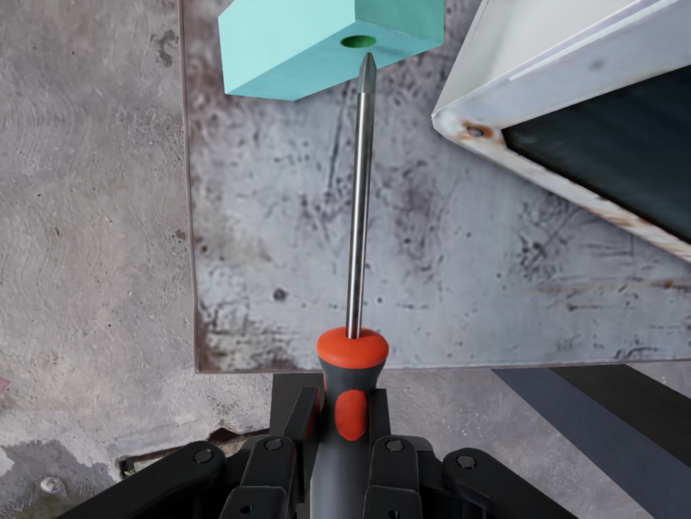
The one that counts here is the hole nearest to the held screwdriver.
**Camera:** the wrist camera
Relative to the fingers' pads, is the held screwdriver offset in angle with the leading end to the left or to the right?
Right
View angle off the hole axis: 72°
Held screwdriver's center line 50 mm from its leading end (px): (359,212)
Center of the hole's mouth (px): (357,41)

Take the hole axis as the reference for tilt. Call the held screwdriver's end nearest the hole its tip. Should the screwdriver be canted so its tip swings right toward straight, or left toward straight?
Left
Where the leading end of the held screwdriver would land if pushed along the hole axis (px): (368,44)
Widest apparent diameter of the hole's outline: 33 px
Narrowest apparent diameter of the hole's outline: 12 px
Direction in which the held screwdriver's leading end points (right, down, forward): [0.05, -0.96, -0.27]
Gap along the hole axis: 0.0023 m

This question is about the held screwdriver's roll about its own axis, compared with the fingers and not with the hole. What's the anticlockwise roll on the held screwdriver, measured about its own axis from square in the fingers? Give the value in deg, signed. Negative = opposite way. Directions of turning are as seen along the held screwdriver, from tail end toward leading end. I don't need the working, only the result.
-25
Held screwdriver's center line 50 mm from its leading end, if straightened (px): (373,213)

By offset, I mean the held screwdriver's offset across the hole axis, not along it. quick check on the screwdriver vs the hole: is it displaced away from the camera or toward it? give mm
away from the camera, 3.1 mm
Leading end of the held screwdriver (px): (368,52)
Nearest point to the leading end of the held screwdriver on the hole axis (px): (358,49)

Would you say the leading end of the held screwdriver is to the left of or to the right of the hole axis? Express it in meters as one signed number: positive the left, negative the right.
-0.0033

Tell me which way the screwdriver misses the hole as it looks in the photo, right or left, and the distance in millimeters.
Right, 3.3 millimeters
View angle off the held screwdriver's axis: 78°

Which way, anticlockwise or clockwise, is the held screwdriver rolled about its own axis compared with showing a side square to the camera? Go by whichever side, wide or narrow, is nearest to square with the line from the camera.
Clockwise

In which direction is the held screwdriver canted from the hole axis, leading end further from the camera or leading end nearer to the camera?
Nearer
